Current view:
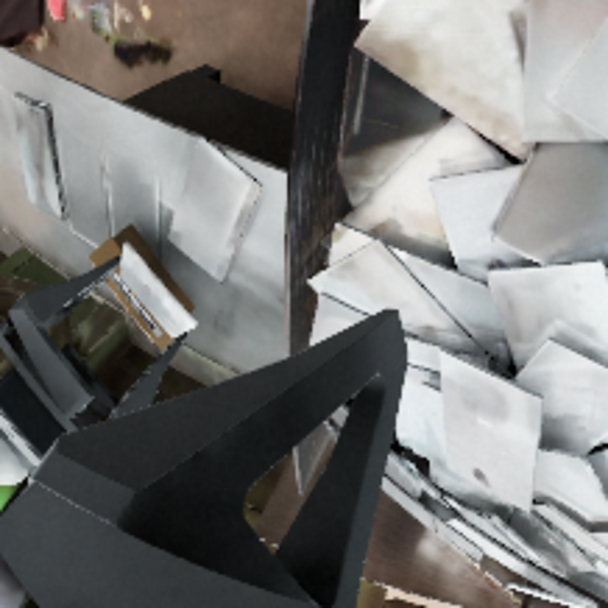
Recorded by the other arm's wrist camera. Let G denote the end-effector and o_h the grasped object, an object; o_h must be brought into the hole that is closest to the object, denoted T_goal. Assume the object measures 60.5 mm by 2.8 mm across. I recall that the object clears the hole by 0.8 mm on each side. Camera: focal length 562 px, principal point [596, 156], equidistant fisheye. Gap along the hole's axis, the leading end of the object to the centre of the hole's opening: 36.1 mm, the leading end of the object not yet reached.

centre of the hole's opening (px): [132, 300]
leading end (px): [146, 306]
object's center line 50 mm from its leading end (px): [151, 298]
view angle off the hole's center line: 3 deg
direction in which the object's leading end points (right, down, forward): [-0.74, 0.33, 0.58]
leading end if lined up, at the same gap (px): [134, 301]
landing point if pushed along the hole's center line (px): [143, 305]
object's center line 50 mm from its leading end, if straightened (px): [152, 307]
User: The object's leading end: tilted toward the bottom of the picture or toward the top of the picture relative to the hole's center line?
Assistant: down
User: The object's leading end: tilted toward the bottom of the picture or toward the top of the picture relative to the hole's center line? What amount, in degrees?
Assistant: down, 7 deg
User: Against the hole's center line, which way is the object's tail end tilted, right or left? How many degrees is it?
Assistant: left, 1 deg
